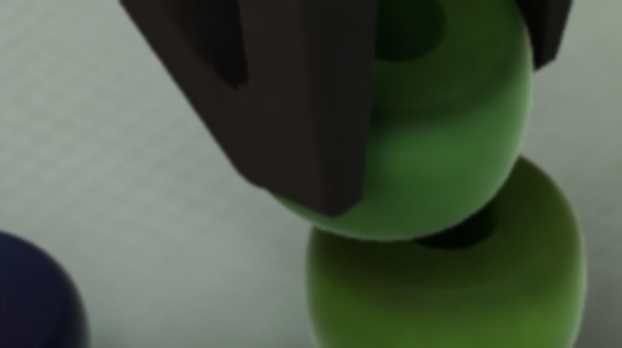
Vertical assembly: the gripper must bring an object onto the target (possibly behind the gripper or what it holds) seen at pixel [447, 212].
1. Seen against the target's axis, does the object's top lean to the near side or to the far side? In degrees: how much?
near side, 6 deg
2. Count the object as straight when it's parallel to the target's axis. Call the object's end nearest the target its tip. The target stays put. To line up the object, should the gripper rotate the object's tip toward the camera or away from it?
Rotate the tip 6° toward the camera.
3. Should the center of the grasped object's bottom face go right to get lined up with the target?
yes
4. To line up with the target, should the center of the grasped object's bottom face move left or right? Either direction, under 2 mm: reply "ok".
right
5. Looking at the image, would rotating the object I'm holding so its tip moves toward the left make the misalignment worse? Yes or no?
Yes
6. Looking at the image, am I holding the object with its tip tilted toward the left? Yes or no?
Yes
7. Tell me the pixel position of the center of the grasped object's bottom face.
(376, 149)
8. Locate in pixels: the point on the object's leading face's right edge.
(507, 158)
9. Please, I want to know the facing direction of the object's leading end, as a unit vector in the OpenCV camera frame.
[-0.08, 0.60, 0.79]
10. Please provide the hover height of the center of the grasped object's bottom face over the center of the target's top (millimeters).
8.6 mm
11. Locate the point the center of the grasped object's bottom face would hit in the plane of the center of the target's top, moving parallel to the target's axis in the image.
(375, 213)
